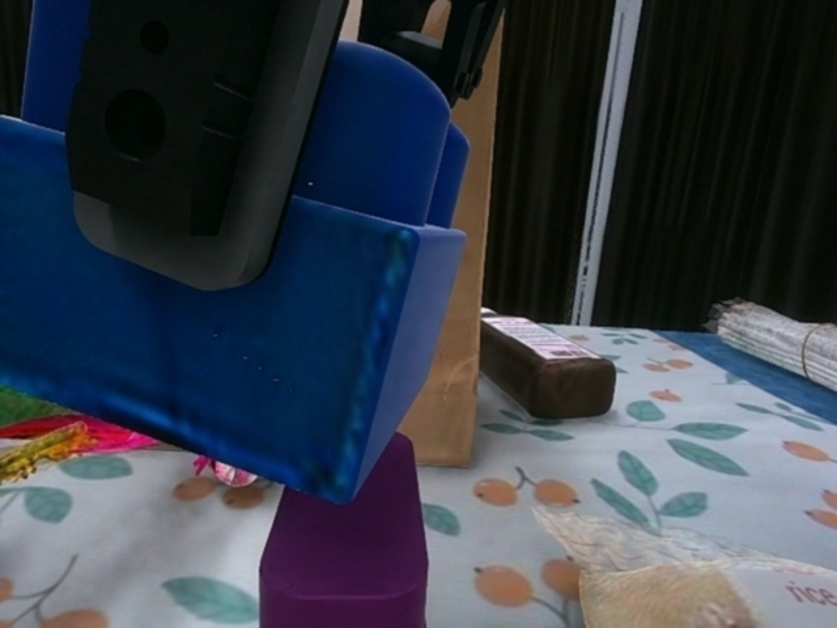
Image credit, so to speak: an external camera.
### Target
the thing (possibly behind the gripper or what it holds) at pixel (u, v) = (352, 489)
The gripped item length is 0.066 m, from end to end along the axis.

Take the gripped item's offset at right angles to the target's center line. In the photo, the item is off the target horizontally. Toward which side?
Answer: The left side
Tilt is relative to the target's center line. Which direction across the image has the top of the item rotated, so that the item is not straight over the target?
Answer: Right
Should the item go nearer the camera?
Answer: Yes
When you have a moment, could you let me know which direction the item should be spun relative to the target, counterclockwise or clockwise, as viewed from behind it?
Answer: Counterclockwise
